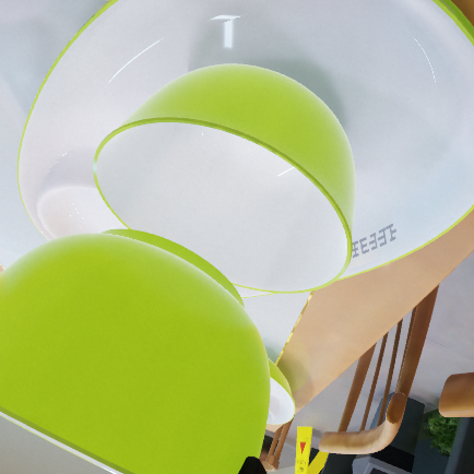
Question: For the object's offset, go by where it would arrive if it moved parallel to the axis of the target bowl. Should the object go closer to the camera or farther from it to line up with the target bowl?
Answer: Farther
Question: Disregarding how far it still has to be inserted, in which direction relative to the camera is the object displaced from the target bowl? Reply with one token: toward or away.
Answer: toward
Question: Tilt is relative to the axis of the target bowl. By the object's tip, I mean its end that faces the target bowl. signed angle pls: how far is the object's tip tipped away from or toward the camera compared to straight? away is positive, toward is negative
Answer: +4°
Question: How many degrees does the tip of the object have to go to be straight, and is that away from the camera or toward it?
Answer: 4°, toward the camera
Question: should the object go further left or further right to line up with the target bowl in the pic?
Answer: further right
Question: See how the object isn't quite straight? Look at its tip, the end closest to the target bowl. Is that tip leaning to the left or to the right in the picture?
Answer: Right
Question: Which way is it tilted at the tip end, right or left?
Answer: right
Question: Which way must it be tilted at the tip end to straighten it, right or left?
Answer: left
